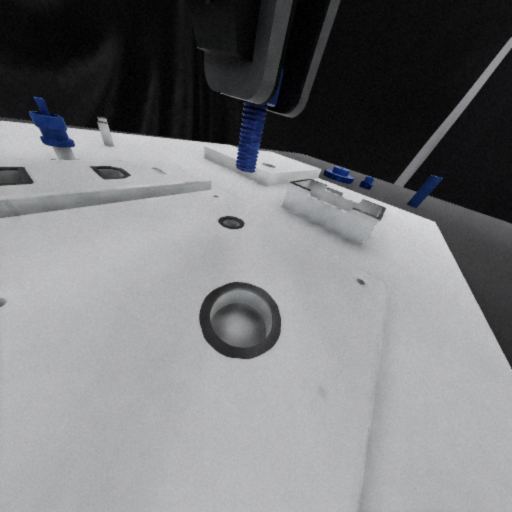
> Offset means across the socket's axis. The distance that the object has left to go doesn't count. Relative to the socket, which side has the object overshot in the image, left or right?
Right

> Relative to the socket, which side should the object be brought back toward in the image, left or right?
Left
